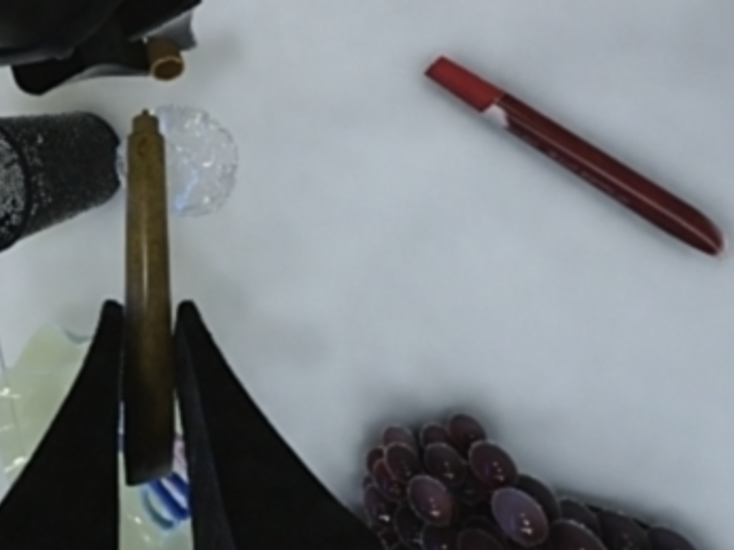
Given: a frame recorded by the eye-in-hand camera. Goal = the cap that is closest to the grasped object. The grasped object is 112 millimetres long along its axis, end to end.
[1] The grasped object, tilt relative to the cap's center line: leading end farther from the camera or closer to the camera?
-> closer

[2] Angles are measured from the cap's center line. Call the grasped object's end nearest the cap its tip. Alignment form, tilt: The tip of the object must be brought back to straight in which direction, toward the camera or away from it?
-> The tip must be brought back 3.4° away from the camera.

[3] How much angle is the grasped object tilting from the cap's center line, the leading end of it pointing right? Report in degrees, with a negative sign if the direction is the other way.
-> +8.2

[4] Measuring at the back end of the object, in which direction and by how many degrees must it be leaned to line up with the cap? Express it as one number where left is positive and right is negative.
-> -8.2°

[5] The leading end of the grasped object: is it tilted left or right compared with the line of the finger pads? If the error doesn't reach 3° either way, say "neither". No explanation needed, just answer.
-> neither

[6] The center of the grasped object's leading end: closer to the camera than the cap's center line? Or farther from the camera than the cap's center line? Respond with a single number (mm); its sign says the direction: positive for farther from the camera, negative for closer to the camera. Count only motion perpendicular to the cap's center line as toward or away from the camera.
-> 0
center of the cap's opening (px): (167,69)
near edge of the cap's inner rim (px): (166,60)
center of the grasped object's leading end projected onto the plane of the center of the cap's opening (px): (139,76)
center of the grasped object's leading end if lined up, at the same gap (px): (175,102)
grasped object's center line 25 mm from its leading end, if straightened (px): (155,164)
